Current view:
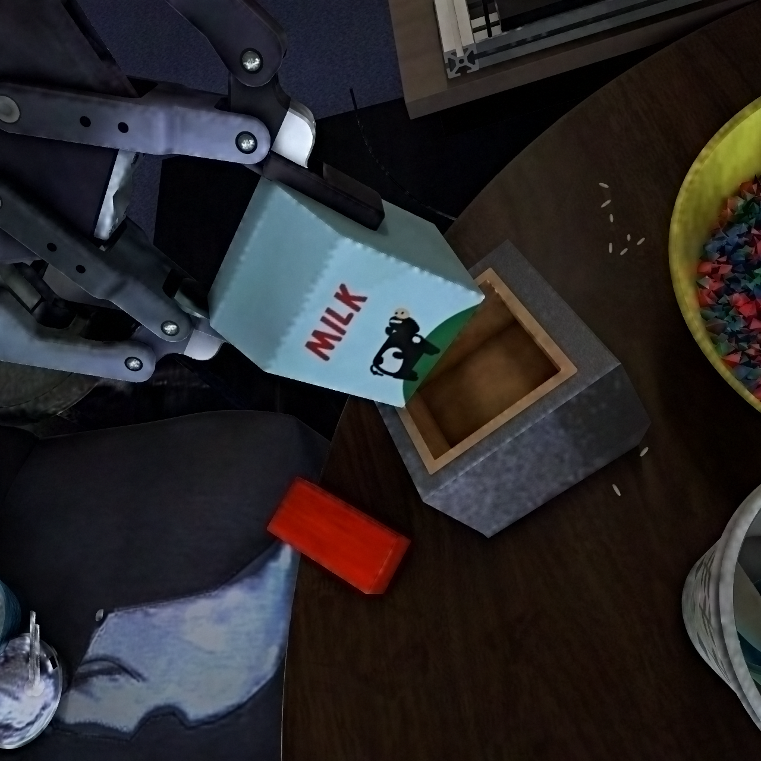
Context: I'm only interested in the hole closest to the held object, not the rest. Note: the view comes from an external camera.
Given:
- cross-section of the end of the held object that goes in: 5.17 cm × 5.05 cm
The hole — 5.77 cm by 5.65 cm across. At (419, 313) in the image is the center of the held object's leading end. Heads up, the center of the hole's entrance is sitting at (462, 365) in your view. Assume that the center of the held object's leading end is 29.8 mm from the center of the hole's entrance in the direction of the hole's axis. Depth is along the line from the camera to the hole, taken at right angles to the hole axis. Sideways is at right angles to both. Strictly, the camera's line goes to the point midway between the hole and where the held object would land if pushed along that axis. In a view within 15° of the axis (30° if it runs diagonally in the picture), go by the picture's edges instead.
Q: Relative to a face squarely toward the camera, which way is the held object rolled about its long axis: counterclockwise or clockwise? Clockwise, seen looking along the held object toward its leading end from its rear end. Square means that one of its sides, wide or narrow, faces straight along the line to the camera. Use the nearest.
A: clockwise
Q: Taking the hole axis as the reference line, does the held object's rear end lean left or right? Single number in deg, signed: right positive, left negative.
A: -21
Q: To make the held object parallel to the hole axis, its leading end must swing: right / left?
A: left
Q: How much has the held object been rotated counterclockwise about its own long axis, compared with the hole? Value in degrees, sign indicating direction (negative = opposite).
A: -1
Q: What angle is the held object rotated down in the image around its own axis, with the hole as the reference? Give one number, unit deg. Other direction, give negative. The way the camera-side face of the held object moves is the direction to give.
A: 1
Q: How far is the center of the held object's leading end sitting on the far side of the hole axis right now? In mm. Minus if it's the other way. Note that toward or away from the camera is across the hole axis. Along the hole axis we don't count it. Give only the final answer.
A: 8.3
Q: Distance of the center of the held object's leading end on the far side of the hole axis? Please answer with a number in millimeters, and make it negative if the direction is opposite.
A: 8.3
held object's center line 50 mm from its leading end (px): (296, 269)
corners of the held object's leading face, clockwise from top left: (435, 223), (486, 296), (402, 409), (368, 326)
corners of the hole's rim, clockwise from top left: (381, 361), (487, 278), (561, 370), (433, 461)
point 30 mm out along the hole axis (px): (426, 329)
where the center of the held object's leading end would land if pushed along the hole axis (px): (454, 350)
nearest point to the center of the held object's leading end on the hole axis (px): (426, 329)
